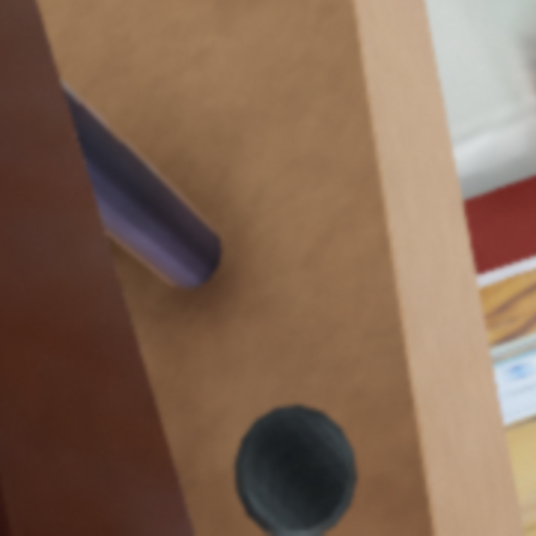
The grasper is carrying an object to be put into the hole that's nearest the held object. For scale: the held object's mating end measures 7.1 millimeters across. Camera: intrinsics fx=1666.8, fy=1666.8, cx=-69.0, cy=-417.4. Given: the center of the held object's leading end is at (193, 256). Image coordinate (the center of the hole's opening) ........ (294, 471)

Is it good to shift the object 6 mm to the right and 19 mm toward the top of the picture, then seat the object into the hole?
Not yet. That move goes the wrong way. Tilt the object's tail end 3 degrees to the right and 2 degrees toward the top of the picture, pivoting on its leading end. Shift the object 6 mm to the right and 19 mm toward the bottom of the picture. Then push it straight in.
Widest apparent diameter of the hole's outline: 117 px
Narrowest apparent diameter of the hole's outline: 104 px
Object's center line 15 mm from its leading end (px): (124, 195)
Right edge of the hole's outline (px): (347, 462)
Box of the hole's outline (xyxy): [243, 414, 347, 530]
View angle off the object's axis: 30 degrees
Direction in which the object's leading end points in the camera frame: [0.50, 0.61, 0.62]
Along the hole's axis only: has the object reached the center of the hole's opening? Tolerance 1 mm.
Yes
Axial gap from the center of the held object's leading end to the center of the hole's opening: 1 mm
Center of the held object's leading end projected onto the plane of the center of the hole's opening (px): (195, 259)
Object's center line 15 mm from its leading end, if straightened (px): (132, 186)
